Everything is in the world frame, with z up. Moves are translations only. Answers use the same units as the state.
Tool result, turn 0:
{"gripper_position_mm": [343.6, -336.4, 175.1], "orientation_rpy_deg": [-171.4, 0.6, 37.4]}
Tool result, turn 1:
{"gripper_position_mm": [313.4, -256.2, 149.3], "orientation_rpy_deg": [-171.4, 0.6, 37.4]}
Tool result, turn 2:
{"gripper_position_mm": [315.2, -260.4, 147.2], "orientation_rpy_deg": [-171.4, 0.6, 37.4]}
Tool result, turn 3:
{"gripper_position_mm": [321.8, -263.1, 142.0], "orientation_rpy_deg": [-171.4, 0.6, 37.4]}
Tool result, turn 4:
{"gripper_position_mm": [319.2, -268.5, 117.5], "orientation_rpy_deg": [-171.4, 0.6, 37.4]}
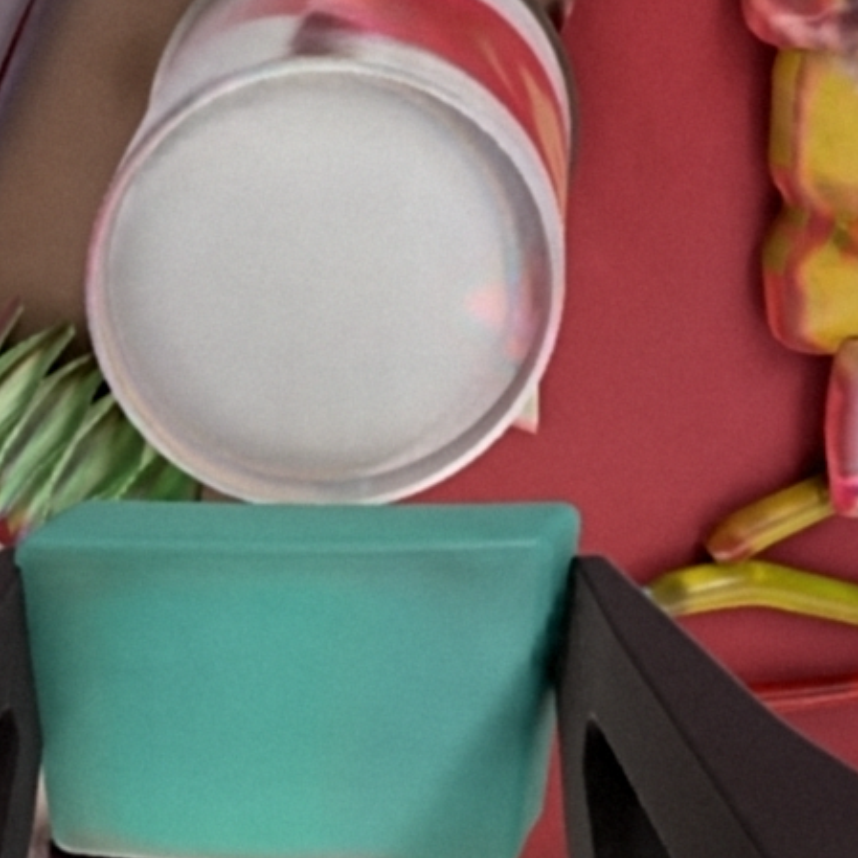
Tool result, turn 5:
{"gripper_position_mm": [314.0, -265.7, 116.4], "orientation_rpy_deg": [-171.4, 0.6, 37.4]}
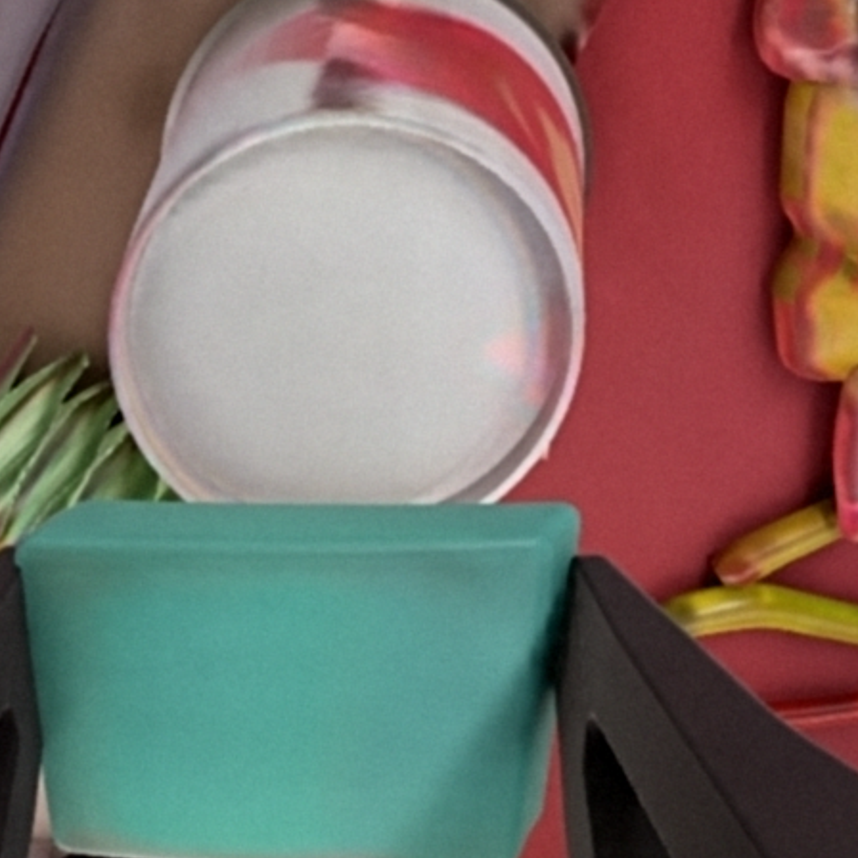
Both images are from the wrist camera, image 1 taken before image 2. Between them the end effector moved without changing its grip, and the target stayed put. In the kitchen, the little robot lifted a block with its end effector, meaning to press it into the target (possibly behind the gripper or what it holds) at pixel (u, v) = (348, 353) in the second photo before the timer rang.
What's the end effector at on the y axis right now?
-265.7 mm
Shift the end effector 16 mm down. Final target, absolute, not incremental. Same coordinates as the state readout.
[314.0, -265.7, 100.4]
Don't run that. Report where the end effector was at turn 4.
[319.2, -268.5, 117.5]
